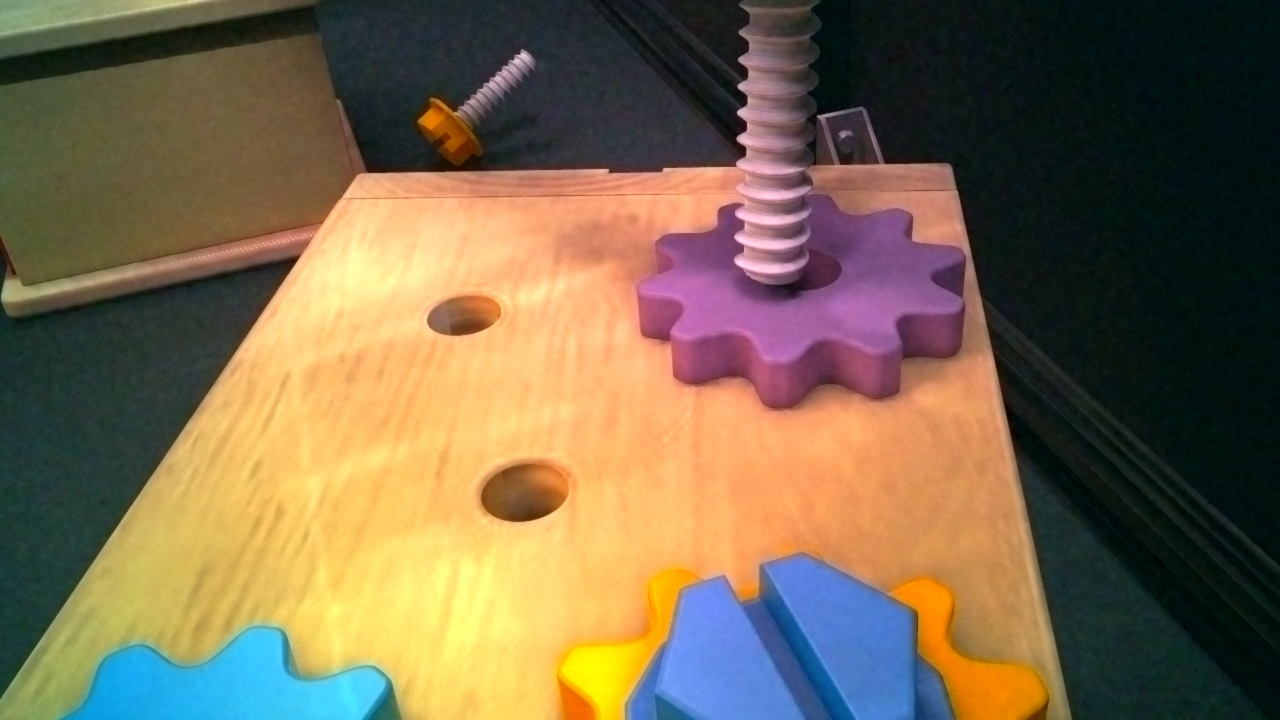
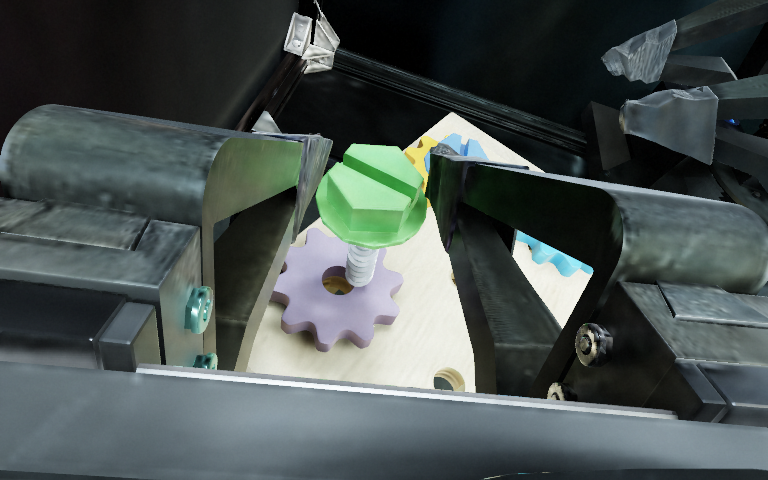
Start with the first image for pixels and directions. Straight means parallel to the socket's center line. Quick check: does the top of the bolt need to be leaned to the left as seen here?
Yes.
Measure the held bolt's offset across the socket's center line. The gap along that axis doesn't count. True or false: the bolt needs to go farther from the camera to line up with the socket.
True
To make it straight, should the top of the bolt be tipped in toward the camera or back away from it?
It should be tipped 6 degrees in toward the camera.
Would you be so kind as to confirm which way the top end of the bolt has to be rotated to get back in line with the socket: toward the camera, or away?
Toward
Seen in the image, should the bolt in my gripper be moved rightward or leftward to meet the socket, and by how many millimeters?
Rightward, 5.2 mm
